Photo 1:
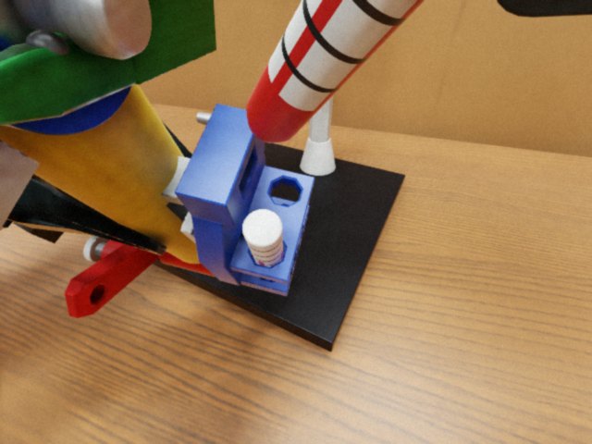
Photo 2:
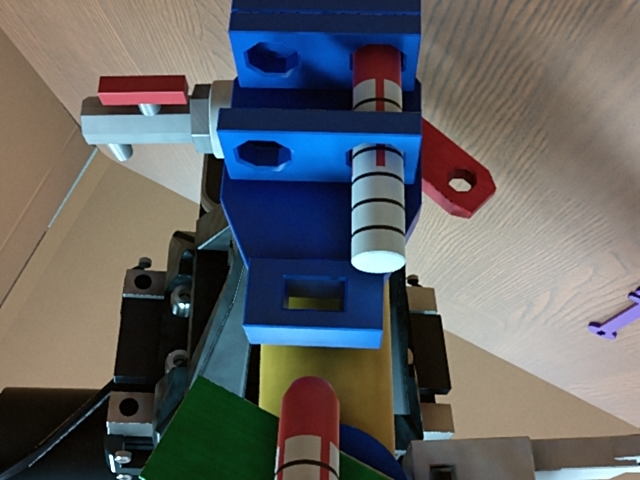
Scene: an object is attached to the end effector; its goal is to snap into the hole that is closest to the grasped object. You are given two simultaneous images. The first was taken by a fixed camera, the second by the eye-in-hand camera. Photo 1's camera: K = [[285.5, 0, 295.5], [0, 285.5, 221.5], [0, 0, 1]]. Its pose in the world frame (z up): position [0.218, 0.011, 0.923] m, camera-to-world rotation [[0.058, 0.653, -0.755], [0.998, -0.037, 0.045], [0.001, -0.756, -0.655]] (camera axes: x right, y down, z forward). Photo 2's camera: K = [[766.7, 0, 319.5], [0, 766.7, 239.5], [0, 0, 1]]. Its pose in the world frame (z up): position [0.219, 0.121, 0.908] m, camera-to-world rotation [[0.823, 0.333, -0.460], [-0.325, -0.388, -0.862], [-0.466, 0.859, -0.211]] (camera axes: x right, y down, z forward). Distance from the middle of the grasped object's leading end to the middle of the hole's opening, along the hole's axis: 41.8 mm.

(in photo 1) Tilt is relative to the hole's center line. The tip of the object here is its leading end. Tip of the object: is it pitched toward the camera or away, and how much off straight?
Away, 10°
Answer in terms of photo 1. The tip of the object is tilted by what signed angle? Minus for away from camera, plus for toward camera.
-10°
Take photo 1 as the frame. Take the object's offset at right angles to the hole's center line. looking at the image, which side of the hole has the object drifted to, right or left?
left
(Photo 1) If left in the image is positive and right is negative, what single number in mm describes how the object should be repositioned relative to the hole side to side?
-3.4 mm
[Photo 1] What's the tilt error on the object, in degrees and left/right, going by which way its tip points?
25° left
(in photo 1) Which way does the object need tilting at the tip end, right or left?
Right
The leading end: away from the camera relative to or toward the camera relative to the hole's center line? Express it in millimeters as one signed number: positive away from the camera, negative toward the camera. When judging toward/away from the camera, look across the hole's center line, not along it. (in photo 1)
-9.4
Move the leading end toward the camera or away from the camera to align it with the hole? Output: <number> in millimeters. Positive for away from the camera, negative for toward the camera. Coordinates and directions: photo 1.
+9.4
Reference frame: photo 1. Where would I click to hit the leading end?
(266, 125)
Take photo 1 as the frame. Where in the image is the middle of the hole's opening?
(285, 191)
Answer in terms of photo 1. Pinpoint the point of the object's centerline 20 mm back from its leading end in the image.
(334, 32)
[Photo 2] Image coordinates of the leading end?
(310, 389)
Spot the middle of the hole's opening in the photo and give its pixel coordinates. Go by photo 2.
(264, 155)
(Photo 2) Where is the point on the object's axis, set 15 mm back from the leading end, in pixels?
(306, 471)
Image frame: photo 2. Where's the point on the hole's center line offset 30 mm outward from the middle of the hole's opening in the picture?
(252, 315)
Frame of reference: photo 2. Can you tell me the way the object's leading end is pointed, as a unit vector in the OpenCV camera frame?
[0.03, -0.64, 0.77]
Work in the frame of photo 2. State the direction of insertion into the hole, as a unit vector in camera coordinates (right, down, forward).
[0.03, -0.92, 0.40]
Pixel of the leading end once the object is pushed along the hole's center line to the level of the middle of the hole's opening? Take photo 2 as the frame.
(319, 157)
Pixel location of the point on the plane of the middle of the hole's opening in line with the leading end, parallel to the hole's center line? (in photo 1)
(275, 218)
